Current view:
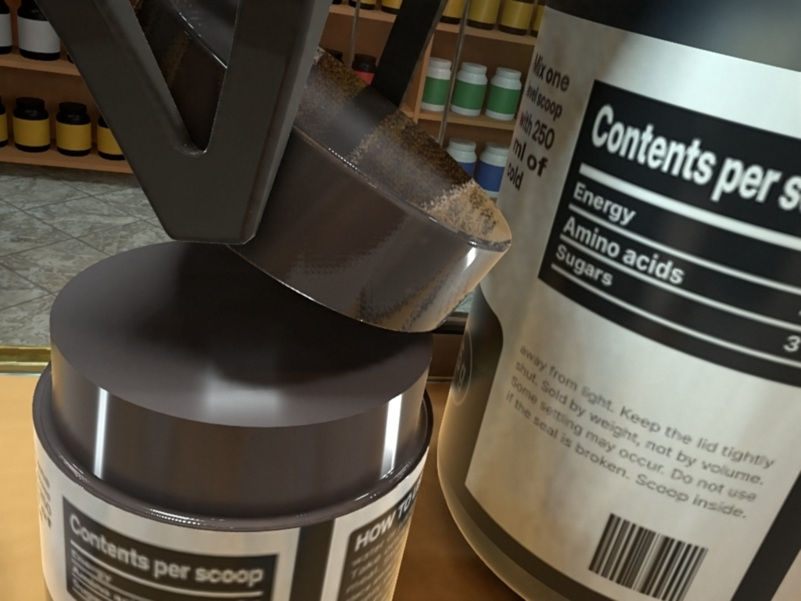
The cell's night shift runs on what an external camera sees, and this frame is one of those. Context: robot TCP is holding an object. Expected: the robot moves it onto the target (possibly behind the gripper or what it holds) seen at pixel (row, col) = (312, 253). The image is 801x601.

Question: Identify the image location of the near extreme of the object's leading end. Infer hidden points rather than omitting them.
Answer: (281, 284)
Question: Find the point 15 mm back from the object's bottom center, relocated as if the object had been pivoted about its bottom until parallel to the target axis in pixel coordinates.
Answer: (297, 126)
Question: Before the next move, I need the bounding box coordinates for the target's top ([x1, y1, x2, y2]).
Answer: [49, 238, 432, 426]
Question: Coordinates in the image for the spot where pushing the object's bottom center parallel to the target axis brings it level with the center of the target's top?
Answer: (279, 288)
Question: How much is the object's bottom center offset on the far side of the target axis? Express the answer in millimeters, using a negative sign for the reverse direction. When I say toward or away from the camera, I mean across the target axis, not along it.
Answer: 13
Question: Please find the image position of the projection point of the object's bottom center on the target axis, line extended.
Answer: (263, 208)
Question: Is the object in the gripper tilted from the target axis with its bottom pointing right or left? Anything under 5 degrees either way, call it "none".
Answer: left
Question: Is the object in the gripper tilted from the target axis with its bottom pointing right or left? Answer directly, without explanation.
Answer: left
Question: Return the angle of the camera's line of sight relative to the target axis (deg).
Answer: 61
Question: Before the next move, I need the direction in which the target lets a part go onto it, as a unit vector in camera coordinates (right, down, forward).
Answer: [-0.17, 0.88, 0.44]
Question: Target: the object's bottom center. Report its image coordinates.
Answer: (290, 191)
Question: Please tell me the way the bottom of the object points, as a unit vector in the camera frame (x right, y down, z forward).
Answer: [-0.61, 0.72, 0.33]
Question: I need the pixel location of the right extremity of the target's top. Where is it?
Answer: (432, 330)
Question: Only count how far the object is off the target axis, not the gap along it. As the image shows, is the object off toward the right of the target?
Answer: Yes
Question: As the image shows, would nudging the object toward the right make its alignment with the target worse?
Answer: Yes
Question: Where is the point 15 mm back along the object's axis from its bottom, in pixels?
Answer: (327, 139)
